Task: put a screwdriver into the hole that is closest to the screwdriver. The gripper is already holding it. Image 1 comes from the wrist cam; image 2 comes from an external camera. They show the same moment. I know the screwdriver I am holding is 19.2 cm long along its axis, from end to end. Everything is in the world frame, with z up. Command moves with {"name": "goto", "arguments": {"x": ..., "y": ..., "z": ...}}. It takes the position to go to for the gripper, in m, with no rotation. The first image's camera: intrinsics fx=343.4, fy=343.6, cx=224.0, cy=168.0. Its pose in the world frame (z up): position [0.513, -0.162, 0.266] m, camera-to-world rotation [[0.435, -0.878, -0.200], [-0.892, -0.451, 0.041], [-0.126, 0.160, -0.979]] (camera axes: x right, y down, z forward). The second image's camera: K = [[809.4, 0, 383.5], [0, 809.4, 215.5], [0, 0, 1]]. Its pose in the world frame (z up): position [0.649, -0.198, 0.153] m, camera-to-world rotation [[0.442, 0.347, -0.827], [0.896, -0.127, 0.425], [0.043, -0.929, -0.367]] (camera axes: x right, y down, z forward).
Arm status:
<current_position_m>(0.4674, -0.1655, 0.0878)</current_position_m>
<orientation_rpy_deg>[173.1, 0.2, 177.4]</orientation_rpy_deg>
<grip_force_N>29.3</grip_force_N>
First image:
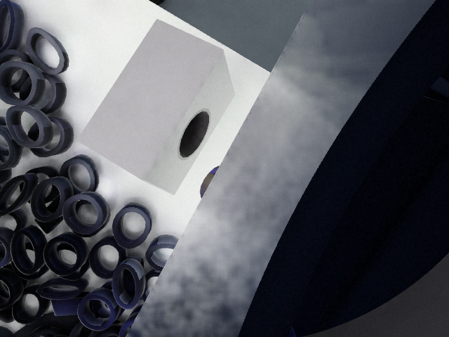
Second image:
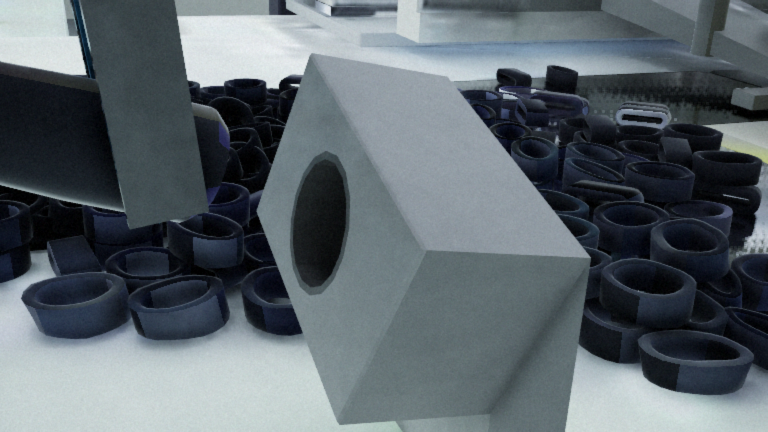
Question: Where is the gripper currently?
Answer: (0.4674, -0.1655, 0.0878)
